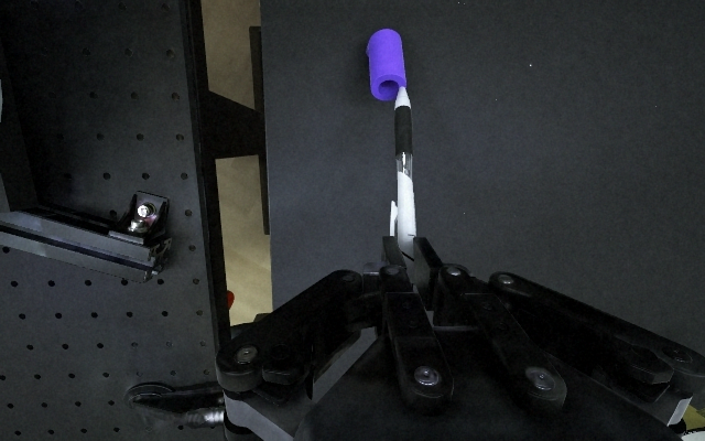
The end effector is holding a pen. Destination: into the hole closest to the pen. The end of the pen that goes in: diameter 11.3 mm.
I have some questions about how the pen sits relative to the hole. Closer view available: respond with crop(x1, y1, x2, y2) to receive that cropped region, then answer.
crop(350, 50, 470, 170)
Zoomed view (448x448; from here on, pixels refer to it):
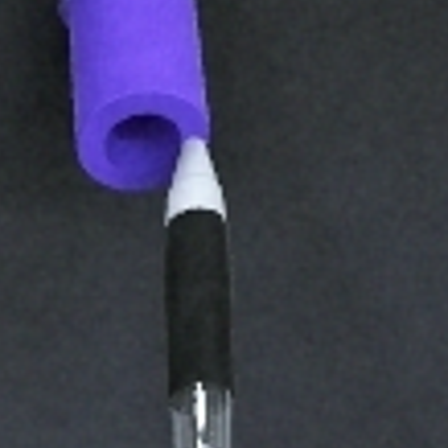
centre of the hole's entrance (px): (142, 143)
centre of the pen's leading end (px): (193, 144)
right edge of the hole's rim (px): (181, 137)
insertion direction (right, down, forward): [-0.03, -0.93, 0.37]
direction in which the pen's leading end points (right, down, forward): [0.03, -0.93, 0.35]
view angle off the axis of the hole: 46.1°

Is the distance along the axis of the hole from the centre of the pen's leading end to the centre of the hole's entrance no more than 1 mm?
yes
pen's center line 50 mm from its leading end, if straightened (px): (218, 381)
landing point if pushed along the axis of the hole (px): (193, 143)

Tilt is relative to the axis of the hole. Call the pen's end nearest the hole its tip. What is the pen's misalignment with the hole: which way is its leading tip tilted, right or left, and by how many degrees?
Right, 3.4 degrees

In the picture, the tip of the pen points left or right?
right

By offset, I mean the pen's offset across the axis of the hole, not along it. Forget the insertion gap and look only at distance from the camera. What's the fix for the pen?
Move it toward the camera.

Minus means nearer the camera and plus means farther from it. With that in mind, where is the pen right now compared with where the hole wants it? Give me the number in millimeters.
+2.0 mm
